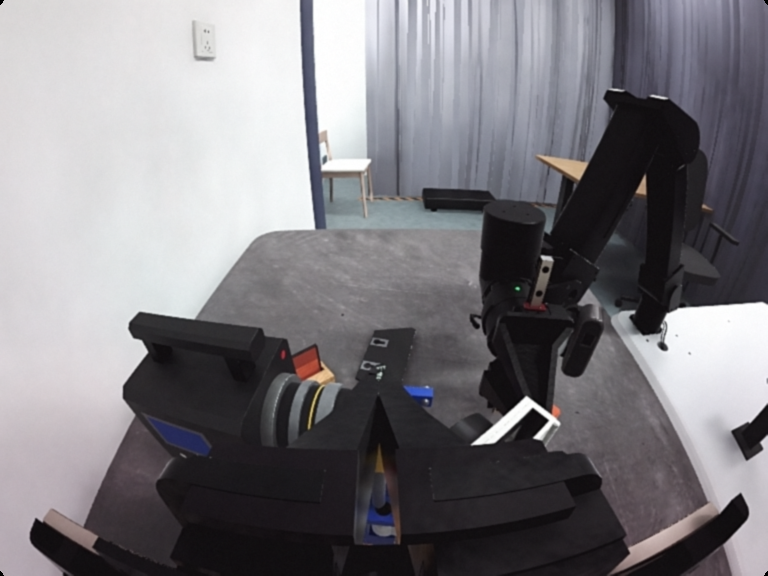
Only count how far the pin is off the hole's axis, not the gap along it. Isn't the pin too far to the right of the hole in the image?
No
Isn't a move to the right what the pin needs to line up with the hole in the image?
Yes
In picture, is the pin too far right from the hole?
No
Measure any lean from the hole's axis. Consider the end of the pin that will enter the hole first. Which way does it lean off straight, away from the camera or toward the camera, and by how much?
Toward the camera, 5.7°
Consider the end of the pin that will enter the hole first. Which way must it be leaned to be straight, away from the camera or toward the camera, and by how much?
Away from the camera, 5.7°
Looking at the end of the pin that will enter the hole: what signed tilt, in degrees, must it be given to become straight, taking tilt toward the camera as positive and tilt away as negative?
-5.7°
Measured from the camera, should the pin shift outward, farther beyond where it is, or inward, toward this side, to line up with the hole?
Inward
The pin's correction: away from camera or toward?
Toward the camera.
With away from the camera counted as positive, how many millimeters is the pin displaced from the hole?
2 mm
